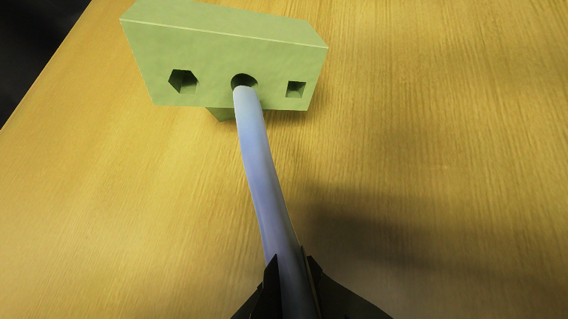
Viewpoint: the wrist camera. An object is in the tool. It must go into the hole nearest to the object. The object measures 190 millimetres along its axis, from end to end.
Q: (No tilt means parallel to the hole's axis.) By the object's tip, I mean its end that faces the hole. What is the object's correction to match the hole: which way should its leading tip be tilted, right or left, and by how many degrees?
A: Right, 4 degrees
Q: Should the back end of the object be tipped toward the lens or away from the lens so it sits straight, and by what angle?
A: Toward the lens, 6°
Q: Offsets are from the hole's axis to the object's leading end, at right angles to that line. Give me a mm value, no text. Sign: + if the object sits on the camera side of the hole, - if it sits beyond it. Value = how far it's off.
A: 2.3
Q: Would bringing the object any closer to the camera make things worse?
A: Yes
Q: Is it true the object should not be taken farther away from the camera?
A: No
